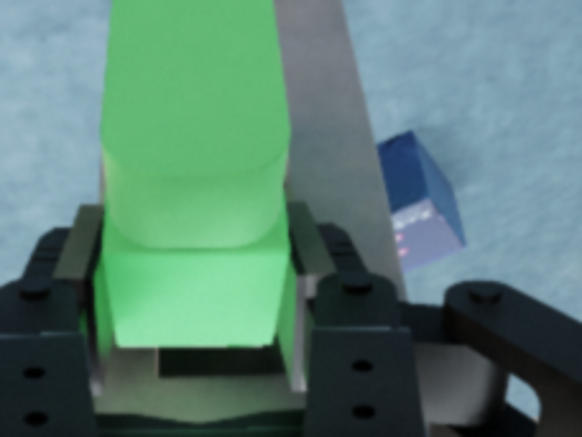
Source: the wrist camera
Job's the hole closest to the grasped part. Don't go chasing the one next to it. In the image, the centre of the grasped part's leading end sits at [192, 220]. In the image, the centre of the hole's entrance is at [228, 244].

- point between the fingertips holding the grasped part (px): [194, 261]
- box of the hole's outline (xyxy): [155, 133, 315, 378]
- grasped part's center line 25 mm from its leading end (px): [194, 149]
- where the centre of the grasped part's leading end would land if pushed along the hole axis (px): [192, 232]
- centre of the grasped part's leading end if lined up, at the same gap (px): [228, 233]
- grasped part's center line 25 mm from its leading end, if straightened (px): [193, 151]
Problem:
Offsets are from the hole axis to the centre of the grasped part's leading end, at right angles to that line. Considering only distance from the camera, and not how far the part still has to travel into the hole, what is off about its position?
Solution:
It is too far from the camera
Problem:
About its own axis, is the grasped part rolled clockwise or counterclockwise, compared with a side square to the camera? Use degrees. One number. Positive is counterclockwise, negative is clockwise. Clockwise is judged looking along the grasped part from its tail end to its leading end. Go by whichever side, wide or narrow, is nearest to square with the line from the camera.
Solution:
2
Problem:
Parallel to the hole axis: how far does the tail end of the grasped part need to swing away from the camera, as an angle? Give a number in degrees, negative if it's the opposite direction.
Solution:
-1
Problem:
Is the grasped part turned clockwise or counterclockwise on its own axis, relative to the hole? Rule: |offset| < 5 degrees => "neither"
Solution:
neither
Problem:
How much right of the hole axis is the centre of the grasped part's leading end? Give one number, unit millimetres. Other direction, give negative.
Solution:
-8.1
